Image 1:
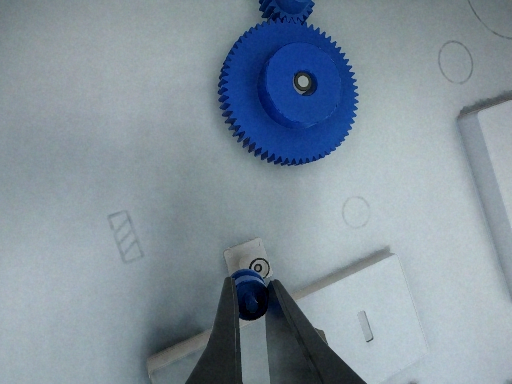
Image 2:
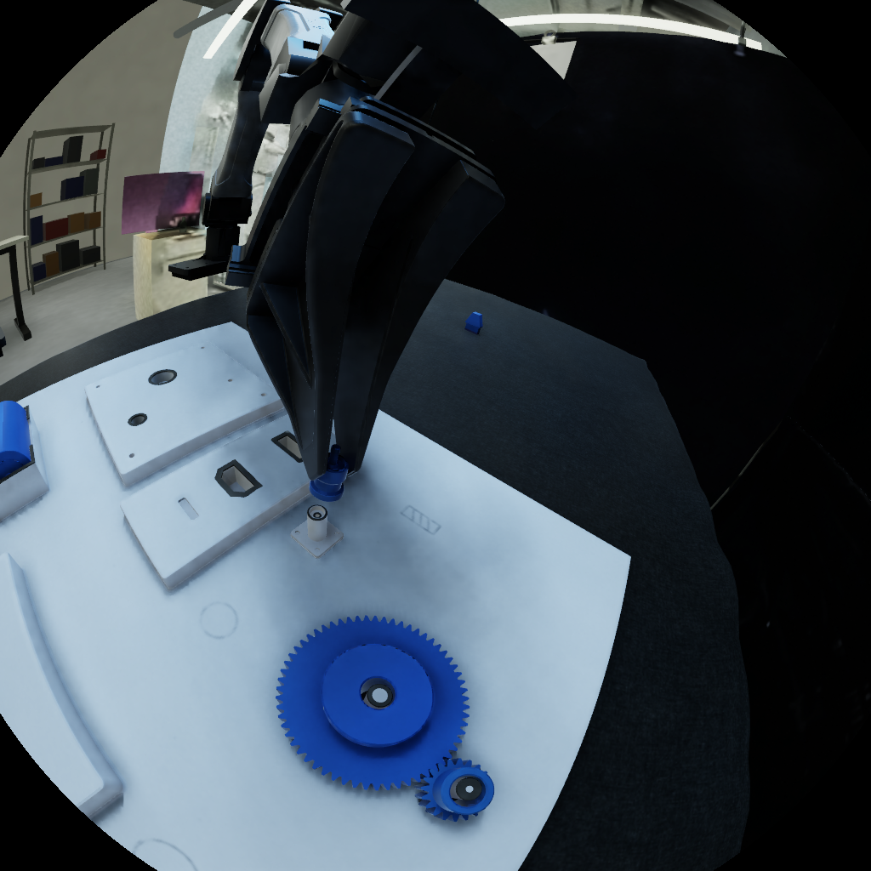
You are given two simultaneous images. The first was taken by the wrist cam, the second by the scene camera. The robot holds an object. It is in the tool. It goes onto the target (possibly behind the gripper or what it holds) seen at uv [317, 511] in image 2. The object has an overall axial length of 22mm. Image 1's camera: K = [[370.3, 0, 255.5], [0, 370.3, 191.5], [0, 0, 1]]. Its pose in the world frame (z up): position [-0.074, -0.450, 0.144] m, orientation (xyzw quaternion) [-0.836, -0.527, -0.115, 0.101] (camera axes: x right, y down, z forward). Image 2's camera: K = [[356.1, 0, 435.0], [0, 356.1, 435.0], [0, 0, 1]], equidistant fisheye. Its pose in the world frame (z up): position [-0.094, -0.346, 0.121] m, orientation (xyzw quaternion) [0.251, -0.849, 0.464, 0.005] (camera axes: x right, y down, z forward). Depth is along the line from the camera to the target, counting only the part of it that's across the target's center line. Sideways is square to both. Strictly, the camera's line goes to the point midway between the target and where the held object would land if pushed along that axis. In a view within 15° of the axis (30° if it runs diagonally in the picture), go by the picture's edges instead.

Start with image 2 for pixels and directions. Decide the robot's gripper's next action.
Tilt the object's tail end 7.4 degrees to the left and 7.1 degrees toward the viewer, pivoting on its leading end. Shift the object 3 mm to the left and 9 mm toward the viewer. Then push it straight on.
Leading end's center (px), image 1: [245, 288]
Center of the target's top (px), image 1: [259, 268]
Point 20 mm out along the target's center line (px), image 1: [278, 278]
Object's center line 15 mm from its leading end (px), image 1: [250, 300]
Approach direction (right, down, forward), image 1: [-0.30, 0.05, 0.95]
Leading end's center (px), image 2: [326, 490]
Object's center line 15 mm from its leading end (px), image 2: [332, 461]
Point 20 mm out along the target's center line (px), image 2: [318, 477]
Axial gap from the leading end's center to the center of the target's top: 4 mm
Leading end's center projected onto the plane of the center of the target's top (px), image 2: [325, 496]
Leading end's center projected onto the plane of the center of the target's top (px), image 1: [242, 286]
